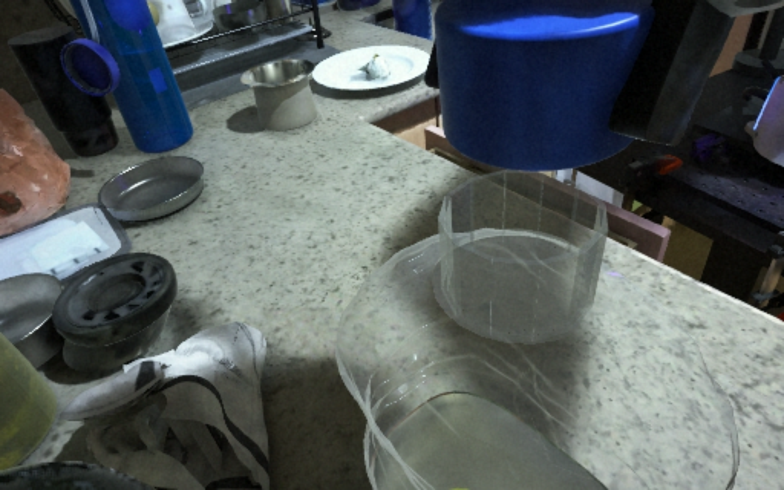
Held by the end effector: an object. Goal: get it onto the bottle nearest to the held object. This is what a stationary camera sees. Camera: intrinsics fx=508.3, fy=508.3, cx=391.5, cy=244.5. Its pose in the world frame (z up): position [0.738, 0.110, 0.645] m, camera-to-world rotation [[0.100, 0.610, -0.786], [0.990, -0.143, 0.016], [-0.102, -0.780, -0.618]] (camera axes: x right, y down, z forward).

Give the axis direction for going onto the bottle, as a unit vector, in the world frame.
[0.00, 0.00, -1.00]
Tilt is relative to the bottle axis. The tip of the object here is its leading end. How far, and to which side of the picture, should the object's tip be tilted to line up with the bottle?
2° to the left
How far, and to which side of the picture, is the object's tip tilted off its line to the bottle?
2° to the right
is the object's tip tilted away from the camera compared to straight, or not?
yes
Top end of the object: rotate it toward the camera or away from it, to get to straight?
Away
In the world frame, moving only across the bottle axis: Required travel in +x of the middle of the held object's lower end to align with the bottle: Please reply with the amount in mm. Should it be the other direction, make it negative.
12.0
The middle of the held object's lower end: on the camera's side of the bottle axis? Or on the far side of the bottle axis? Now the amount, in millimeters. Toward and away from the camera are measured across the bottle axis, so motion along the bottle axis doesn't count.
13.5 mm to the far side
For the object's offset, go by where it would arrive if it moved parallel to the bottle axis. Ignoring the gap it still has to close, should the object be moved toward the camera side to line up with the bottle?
Yes
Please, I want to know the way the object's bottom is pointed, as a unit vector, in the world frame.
[-0.02, 0.04, -1.00]
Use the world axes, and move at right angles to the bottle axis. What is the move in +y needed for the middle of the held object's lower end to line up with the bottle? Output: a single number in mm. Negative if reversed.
-6.6
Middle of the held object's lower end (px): (537, 122)
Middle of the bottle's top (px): (520, 211)
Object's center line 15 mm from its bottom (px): (540, 55)
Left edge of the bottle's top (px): (439, 206)
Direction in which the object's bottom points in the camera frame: [0.14, 0.76, 0.64]
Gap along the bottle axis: 14.6 mm
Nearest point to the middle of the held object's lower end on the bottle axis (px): (524, 152)
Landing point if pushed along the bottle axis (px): (533, 179)
